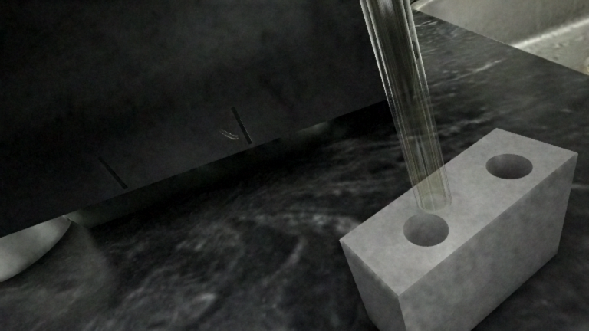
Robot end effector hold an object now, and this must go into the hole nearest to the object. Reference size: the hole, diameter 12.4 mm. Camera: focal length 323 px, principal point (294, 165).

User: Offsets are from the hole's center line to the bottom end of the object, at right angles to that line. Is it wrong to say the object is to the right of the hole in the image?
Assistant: No

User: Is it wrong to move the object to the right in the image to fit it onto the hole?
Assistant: Yes

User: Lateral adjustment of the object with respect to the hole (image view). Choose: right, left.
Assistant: Left

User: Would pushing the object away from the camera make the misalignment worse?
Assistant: Yes

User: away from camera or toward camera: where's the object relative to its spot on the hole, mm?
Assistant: away from camera, 7 mm

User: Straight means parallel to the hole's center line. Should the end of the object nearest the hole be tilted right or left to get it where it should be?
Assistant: left

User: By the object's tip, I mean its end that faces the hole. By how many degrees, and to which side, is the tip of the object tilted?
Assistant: 5° to the right

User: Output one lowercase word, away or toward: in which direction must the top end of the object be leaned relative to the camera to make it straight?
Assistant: toward

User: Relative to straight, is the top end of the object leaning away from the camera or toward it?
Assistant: It leans 5 degrees away from the camera.
